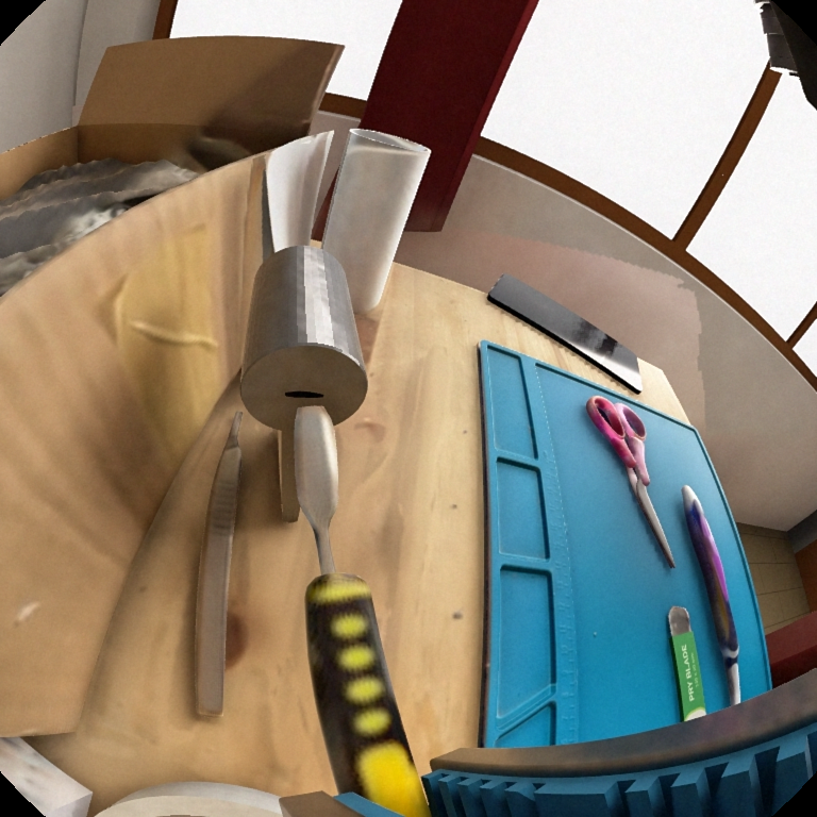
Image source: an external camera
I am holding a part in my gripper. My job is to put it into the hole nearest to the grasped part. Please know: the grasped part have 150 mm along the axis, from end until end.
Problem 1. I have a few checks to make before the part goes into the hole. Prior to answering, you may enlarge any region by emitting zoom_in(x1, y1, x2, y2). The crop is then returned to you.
zoom_in(130, 300, 420, 590)
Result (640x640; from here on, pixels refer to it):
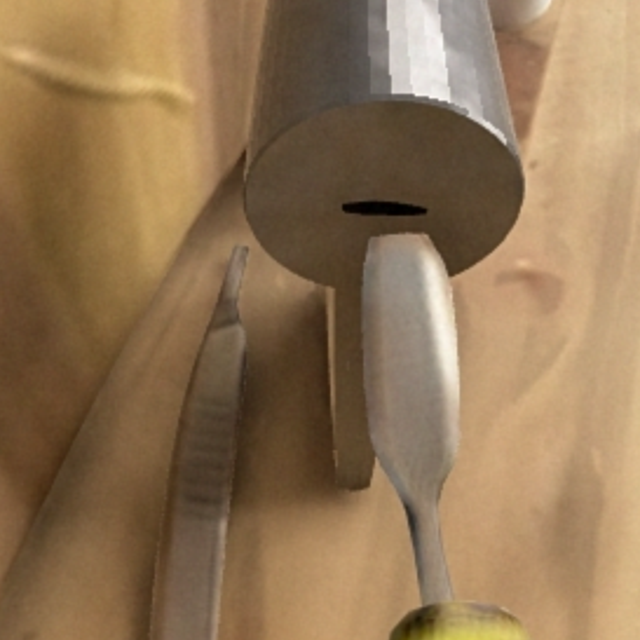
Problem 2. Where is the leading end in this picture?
(400, 235)
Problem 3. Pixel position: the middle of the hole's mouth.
(385, 208)
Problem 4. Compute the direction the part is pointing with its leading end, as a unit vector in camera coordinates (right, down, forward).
[-0.25, -0.73, 0.64]
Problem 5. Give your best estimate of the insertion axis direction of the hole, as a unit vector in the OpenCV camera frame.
[-0.23, -0.76, 0.60]
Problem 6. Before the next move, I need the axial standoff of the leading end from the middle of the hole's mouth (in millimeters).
8.0 mm
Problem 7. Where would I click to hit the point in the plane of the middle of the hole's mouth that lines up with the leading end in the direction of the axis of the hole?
(395, 173)
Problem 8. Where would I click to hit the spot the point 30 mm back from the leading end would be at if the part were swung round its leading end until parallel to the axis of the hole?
(437, 549)
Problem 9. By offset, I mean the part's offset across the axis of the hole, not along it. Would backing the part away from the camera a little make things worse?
No
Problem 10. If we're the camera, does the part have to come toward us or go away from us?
away from us
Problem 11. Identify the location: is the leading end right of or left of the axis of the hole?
Right
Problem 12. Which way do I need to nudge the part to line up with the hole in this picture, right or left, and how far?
Left, 1.3 mm
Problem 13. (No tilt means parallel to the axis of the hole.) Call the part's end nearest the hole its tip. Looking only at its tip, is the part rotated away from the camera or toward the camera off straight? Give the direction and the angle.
Away from the camera, 3°
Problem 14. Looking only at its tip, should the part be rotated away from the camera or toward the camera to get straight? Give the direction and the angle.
Toward the camera, 3°
